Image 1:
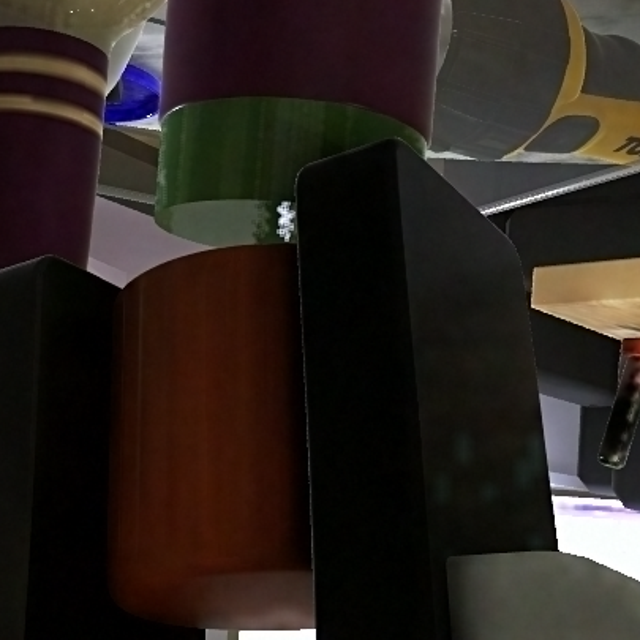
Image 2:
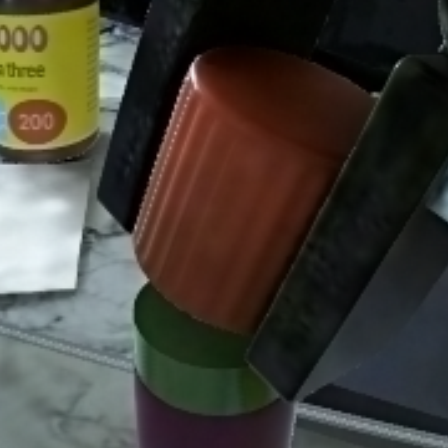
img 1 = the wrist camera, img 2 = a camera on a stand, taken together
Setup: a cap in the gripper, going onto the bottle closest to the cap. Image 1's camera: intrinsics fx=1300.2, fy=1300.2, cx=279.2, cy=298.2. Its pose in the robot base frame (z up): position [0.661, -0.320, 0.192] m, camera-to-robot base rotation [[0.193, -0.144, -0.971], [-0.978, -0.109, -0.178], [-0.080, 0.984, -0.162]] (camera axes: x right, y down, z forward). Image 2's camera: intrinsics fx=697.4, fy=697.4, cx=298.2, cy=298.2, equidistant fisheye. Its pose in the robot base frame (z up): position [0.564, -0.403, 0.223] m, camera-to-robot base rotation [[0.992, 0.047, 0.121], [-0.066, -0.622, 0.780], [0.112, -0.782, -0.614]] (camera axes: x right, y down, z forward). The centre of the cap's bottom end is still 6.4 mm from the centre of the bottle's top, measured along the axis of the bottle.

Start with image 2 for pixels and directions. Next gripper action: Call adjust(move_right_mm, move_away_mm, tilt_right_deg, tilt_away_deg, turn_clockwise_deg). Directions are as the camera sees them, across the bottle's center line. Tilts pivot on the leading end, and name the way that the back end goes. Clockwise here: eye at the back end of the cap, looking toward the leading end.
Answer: adjust(-1.3, -0.9, -16, 3, 0)
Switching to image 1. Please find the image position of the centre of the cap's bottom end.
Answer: (272, 311)
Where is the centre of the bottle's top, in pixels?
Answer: (286, 233)
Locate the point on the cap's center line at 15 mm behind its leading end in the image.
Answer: (277, 506)
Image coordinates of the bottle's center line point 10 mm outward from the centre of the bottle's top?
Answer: (276, 361)
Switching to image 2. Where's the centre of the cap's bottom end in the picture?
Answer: (233, 261)
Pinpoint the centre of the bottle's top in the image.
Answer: (219, 308)
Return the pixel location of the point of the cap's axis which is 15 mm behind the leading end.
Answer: (282, 153)
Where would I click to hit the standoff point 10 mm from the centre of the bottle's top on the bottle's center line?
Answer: (223, 238)
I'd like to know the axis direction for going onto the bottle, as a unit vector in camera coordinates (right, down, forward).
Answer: [-0.11, 0.78, 0.61]
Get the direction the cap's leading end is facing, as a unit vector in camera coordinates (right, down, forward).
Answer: [-0.38, 0.71, 0.59]
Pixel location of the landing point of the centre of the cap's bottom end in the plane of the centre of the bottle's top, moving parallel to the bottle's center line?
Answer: (230, 304)
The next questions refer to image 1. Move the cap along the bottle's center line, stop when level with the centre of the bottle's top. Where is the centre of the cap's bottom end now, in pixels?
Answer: (279, 228)
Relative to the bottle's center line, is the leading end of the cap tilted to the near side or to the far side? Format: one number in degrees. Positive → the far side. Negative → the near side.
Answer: +15
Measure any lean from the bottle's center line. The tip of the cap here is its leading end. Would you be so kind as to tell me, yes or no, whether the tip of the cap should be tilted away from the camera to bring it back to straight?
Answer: No
